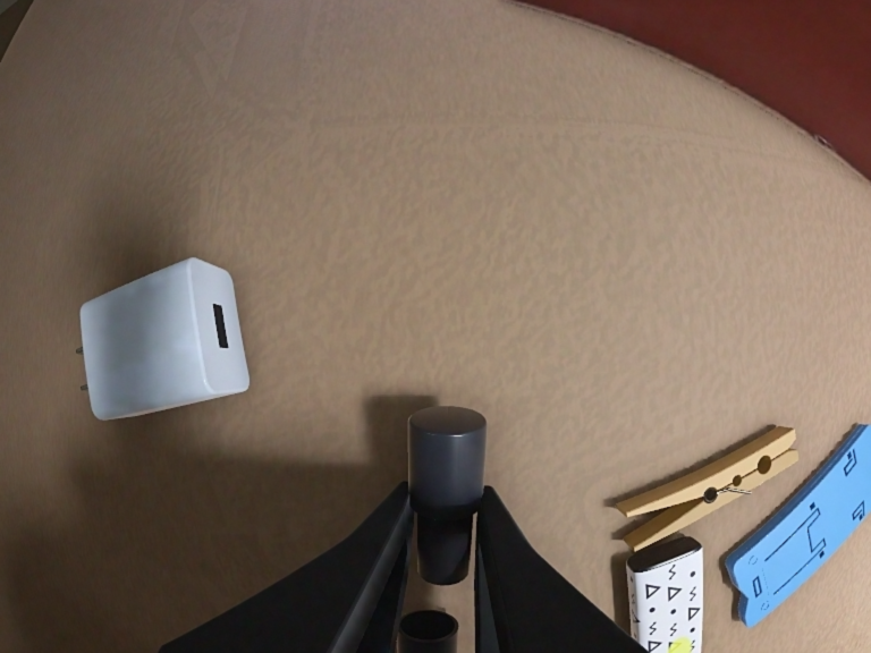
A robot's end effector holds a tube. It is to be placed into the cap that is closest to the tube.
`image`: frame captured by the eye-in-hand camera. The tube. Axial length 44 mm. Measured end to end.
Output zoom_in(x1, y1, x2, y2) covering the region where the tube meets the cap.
zoom_in(270, 303, 620, 653)
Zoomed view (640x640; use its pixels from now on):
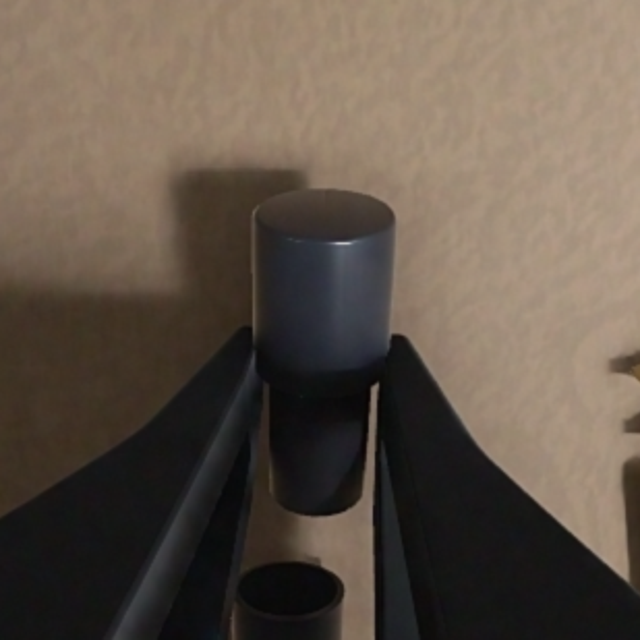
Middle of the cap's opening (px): (288, 588)
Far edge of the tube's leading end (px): (316, 457)
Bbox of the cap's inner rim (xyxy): [237, 562, 338, 616]

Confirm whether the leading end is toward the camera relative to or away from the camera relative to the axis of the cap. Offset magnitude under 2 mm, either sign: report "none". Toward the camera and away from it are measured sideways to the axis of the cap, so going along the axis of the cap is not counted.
Toward

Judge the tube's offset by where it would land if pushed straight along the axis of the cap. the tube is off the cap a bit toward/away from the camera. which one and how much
toward, 2.9 mm
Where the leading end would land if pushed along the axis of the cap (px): (314, 598)
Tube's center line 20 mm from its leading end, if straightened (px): (319, 359)
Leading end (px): (316, 486)
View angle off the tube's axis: 49°
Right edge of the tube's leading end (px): (364, 486)

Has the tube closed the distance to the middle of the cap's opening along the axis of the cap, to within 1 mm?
No
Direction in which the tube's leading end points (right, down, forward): [-0.02, 0.99, 0.15]

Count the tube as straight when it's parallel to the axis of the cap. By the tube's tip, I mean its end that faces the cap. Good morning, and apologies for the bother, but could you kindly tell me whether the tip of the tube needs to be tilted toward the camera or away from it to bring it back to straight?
Toward

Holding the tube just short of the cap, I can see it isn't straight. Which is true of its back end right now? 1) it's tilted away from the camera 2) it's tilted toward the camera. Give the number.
2
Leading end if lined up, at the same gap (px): (289, 476)
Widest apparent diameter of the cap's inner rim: 100 px
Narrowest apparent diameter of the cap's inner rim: 53 px
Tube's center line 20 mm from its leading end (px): (320, 374)

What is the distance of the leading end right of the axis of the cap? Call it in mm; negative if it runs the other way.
4.0

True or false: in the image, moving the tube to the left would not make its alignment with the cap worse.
True
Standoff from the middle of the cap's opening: 20.9 mm
